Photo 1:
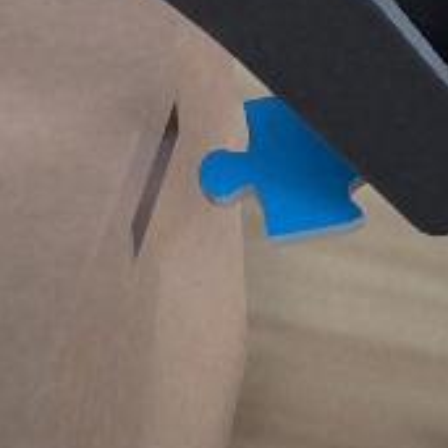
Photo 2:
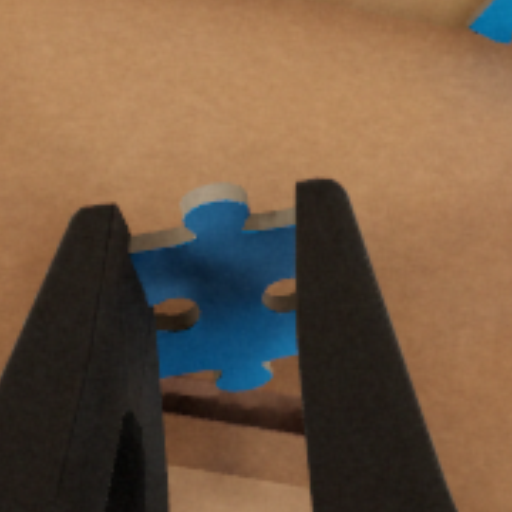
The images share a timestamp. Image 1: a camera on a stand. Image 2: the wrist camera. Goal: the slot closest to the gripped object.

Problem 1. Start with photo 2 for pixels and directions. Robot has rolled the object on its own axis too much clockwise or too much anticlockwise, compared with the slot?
anticlockwise

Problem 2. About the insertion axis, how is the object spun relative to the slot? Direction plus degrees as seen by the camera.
CCW 12°

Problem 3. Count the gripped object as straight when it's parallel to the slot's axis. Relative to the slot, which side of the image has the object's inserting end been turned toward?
Right

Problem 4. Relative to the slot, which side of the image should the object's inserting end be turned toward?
Left

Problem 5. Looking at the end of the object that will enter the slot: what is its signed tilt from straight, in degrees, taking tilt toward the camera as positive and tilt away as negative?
-10°

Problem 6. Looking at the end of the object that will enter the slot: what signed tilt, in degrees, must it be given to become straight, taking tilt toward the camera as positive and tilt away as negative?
10°

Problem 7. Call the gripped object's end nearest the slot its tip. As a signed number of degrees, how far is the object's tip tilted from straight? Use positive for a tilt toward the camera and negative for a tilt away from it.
-10°

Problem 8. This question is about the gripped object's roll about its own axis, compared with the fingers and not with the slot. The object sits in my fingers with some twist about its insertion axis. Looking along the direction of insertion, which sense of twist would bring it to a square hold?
Clockwise
